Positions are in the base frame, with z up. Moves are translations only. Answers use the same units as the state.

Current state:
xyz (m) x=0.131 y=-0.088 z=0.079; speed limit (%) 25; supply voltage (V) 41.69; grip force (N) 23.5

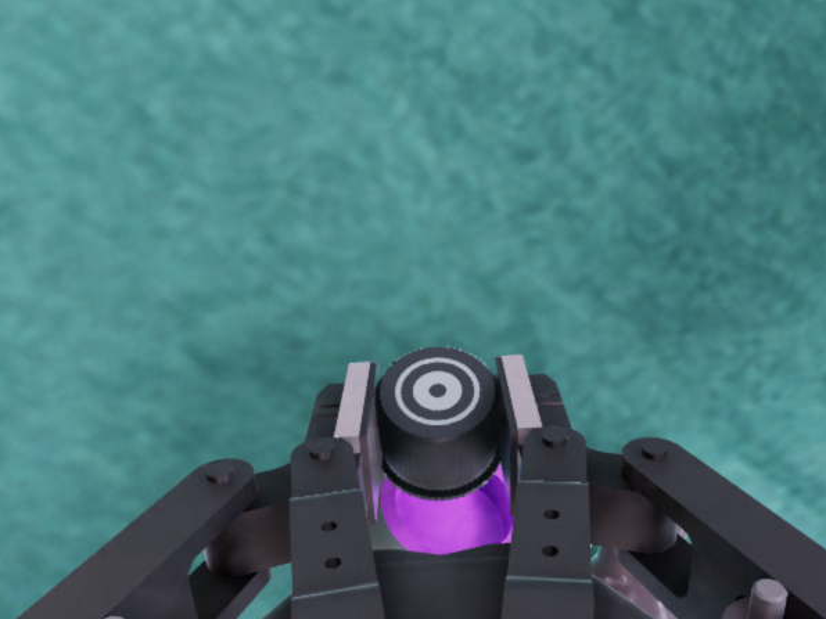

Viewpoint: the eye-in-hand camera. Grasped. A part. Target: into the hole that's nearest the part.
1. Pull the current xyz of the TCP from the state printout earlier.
x=0.131 y=-0.088 z=0.079
